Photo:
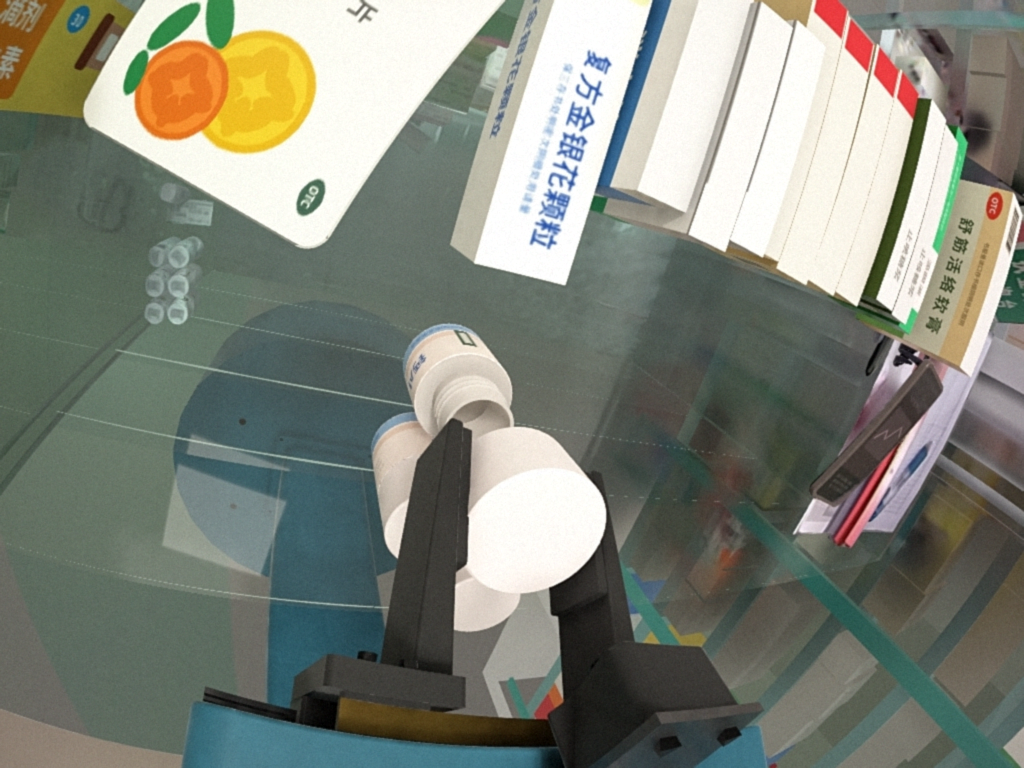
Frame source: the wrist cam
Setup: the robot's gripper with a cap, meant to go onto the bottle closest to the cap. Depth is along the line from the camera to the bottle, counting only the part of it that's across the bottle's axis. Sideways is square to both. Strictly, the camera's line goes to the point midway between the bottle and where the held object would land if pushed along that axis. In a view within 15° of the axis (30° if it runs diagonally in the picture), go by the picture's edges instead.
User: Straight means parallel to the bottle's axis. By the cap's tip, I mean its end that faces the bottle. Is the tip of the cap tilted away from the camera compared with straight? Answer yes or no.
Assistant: yes

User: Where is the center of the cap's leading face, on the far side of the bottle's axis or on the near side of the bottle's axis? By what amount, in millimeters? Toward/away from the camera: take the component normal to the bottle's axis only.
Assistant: Far side, 0.6 mm

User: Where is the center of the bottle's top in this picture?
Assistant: (479, 428)

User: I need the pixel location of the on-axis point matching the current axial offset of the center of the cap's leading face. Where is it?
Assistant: (509, 485)

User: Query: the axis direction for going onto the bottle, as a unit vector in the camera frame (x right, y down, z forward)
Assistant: [-0.31, -0.41, 0.86]

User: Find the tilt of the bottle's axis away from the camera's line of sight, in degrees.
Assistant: 33°

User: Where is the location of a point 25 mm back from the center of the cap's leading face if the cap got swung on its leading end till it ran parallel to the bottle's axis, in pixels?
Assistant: (537, 540)

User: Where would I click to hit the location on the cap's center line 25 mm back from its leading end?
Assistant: (534, 534)

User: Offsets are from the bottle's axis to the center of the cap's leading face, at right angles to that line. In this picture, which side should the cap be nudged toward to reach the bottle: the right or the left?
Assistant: It should be nudged toward the right.

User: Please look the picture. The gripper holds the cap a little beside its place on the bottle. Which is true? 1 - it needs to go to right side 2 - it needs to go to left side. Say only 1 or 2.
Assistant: 1

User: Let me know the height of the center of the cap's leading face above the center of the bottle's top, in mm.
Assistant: 35.3 mm

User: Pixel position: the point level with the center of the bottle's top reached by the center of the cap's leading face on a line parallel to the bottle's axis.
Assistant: (478, 430)

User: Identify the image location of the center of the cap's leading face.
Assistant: (508, 487)
